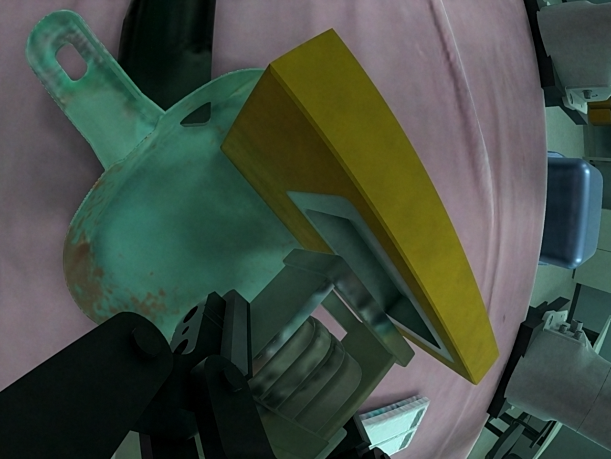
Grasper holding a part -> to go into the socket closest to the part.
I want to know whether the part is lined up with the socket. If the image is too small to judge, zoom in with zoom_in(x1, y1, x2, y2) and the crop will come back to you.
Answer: zoom_in(170, 120, 500, 450)
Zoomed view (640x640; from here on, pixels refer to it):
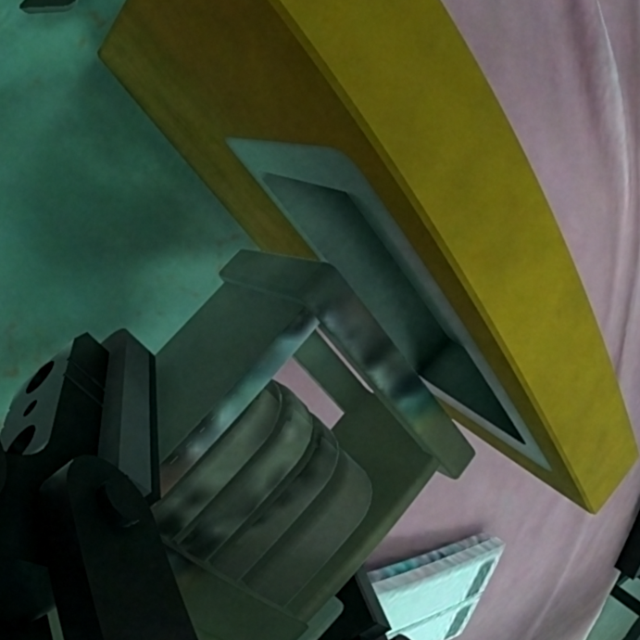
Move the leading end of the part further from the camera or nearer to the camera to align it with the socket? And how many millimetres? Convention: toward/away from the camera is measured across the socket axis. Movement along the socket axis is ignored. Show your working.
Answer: Leading end at (364, 356), socket at (399, 314)
Gap along the axis ≈ 7.1 mm
Pushed straight in, it lands at (390, 329)
Its miss has a component of 16.2 px further from the camera
Scale that way ≈ 1.11 px/mm
Offset = 16.2 / 1.11 = 14.6 mm
So: Nearer, 14.6 mm
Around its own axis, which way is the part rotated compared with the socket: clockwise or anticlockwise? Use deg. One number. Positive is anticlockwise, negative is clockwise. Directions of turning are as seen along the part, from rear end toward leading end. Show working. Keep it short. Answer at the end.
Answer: Across its leading end, its midline runs from (279, 252) to (426, 432)
Matched to the socket, that would run from (280, 252) to (424, 431)
So it's rolled about 1° anticlockwise
So: 1
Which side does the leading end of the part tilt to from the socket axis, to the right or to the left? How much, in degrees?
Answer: Left, 6 deg
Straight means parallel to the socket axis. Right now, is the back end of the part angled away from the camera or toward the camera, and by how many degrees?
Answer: Toward the camera, 9 degrees
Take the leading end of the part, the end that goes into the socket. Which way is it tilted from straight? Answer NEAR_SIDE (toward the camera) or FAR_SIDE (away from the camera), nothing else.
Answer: FAR_SIDE
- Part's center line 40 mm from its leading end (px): (221, 521)
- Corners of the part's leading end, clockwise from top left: (238, 245), (333, 260), (480, 455), (381, 411)
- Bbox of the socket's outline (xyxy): [253, 169, 529, 448]
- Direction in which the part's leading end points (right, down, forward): [0.65, -0.68, 0.34]
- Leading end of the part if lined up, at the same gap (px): (369, 346)
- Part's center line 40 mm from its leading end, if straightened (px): (209, 501)
